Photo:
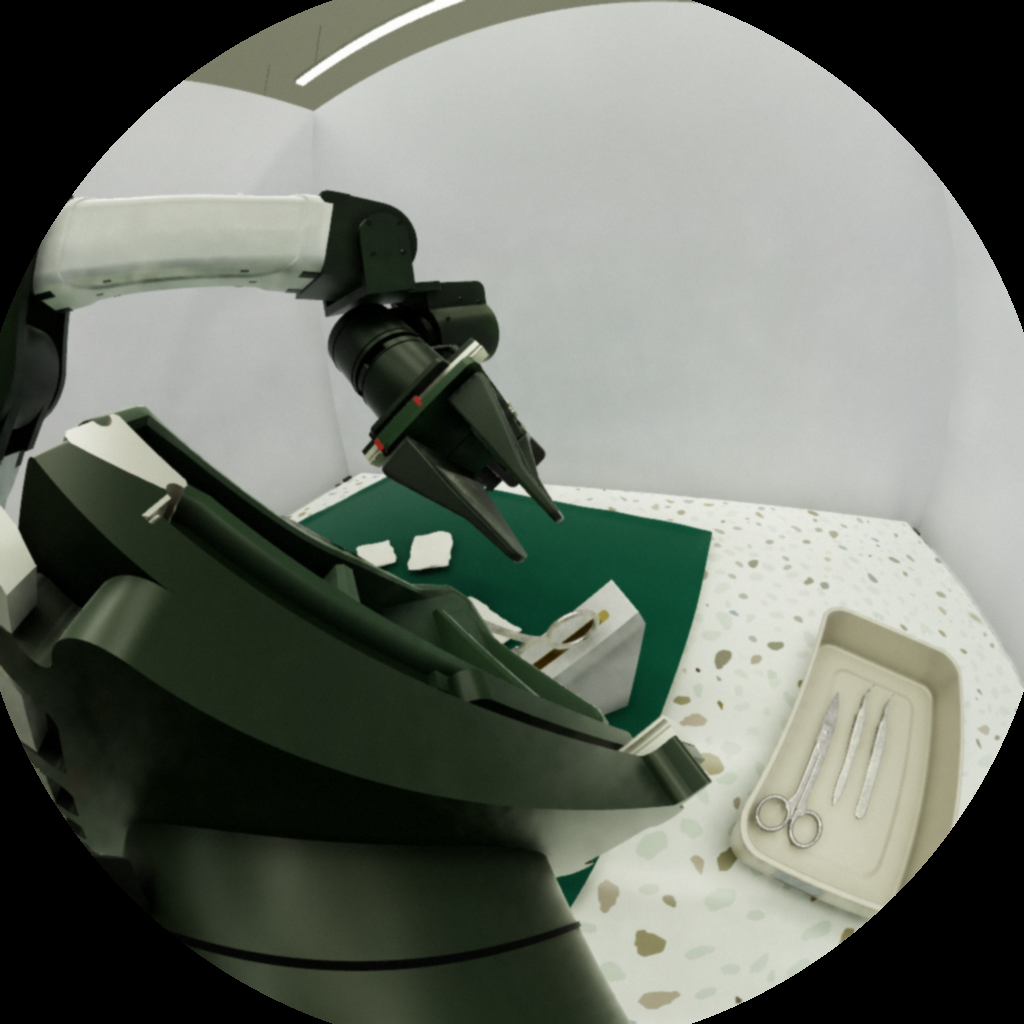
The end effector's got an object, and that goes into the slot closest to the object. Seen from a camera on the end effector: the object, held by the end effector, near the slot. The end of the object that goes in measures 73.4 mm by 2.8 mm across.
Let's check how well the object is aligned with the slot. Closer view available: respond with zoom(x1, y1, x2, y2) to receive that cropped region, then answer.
zoom(400, 540, 670, 810)
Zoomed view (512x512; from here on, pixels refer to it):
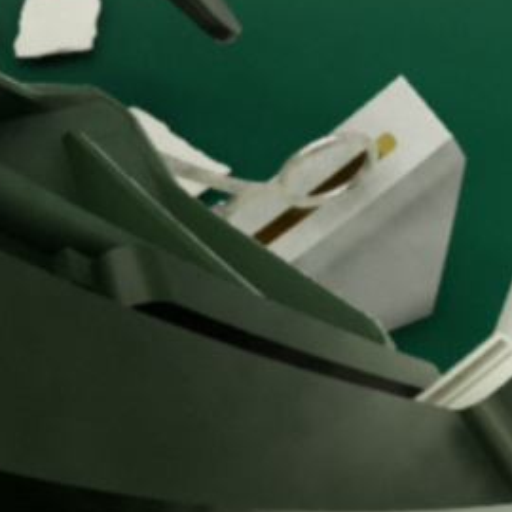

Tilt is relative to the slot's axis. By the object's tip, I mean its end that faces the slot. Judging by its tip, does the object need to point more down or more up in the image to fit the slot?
up

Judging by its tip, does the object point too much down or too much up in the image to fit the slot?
down

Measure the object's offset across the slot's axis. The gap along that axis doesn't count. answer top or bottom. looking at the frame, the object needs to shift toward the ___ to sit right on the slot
top

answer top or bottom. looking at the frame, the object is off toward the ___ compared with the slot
bottom

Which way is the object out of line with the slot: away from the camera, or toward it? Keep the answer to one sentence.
It is out of line toward the camera.

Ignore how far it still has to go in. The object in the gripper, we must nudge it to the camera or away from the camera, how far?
Away from the camera, 5.6 mm.

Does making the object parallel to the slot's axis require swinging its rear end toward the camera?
yes

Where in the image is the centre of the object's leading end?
(283, 242)

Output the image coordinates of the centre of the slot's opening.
(267, 235)

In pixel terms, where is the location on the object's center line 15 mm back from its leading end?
(252, 229)

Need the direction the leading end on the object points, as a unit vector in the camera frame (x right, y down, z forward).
[0.58, 0.53, 0.61]

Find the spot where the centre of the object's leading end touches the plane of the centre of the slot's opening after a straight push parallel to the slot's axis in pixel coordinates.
(286, 243)

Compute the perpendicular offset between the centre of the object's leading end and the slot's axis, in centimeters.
0.58 cm
